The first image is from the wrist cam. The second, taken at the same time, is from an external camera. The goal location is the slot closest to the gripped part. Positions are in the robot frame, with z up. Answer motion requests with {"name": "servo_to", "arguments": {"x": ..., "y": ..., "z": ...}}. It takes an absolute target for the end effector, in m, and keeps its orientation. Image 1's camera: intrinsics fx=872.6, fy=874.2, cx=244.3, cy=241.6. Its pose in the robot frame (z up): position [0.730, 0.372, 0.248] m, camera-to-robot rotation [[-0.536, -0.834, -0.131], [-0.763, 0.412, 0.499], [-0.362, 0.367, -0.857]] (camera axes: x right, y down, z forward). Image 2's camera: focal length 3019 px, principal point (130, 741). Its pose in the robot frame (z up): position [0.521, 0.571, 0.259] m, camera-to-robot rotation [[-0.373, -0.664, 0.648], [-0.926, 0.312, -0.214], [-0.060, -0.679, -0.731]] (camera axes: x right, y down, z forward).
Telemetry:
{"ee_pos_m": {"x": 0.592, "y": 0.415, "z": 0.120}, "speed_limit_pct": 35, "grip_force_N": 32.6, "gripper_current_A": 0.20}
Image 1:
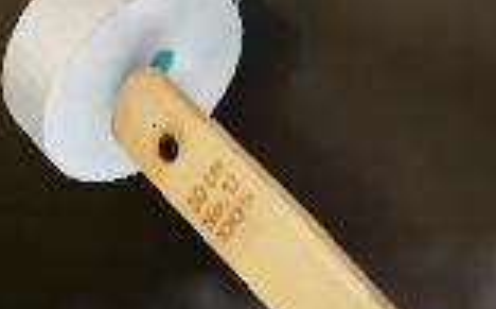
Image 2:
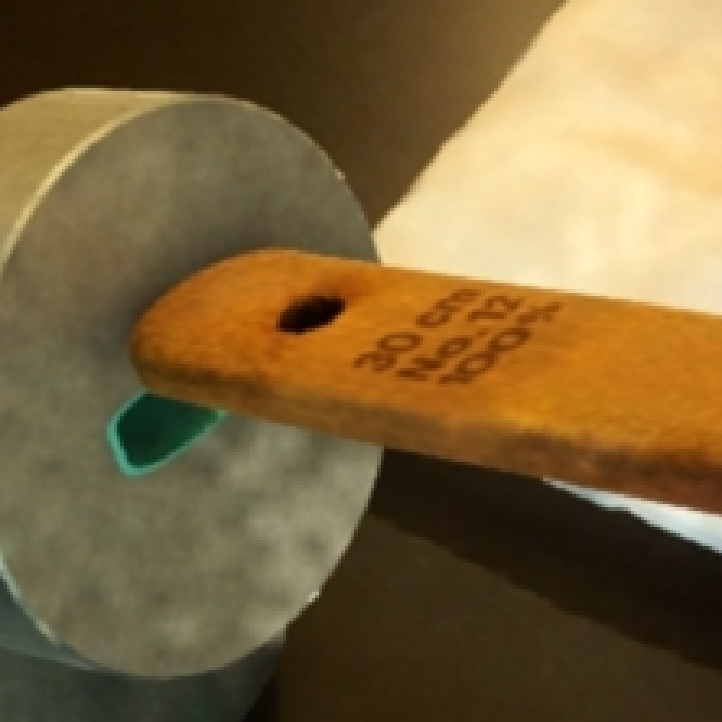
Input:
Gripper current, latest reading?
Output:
0.20 A
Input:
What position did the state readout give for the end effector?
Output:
{"x": 0.592, "y": 0.415, "z": 0.120}
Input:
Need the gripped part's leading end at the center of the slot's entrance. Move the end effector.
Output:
{"name": "servo_to", "arguments": {"x": 0.591, "y": 0.414, "z": 0.110}}
